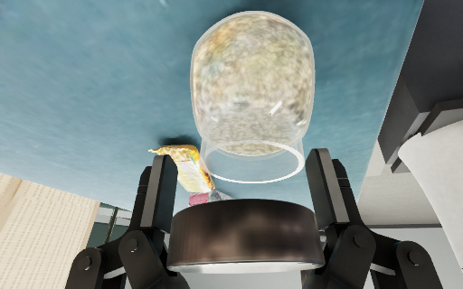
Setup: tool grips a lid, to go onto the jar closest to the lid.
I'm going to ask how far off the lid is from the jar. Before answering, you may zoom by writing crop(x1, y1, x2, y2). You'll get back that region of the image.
crop(80, 9, 360, 289)
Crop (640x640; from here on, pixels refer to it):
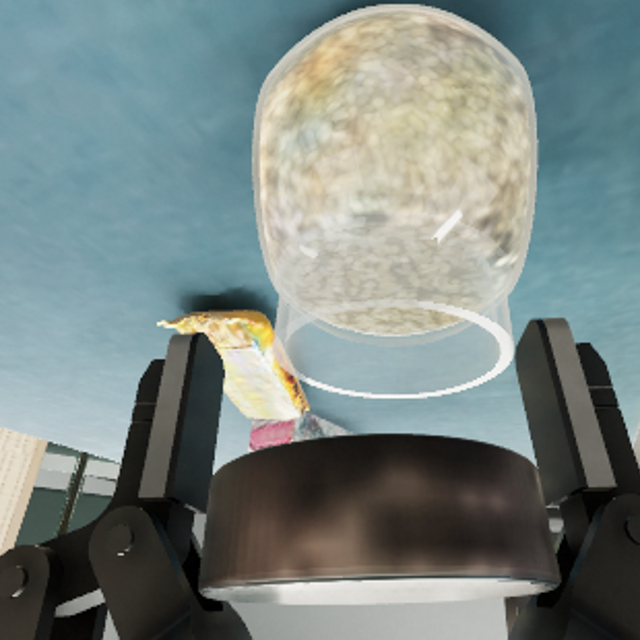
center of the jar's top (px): (390, 359)
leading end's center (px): (372, 485)
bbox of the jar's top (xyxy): [272, 298, 514, 398]
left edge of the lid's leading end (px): (217, 490)
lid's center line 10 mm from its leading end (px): (374, 538)
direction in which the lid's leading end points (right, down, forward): [-0.02, -0.83, 0.55]
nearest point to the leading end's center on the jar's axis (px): (390, 493)
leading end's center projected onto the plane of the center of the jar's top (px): (375, 343)
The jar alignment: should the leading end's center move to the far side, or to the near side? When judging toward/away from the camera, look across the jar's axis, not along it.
far side
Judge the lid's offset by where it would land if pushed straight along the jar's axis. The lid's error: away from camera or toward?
Toward the camera.
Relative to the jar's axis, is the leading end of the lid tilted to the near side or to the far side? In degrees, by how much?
4° to the far side
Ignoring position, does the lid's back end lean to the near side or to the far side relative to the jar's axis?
near side
